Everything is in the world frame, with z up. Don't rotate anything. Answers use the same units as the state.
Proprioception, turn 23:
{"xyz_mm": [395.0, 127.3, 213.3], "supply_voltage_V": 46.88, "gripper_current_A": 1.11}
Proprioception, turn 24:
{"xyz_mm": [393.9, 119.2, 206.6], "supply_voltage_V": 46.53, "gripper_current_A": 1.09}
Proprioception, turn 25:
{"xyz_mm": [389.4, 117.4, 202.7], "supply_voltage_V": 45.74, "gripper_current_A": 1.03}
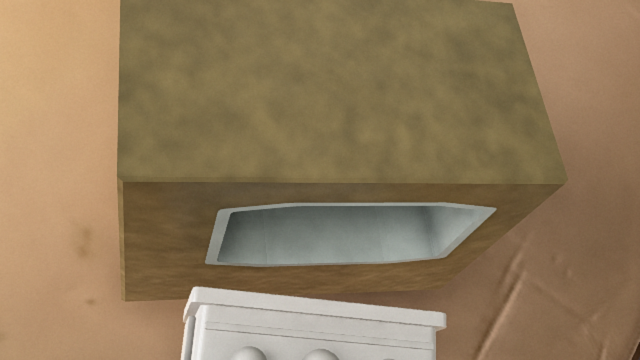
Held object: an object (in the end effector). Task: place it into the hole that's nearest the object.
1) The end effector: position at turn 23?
[395.0, 127.3, 213.3]

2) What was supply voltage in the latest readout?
45.74 V
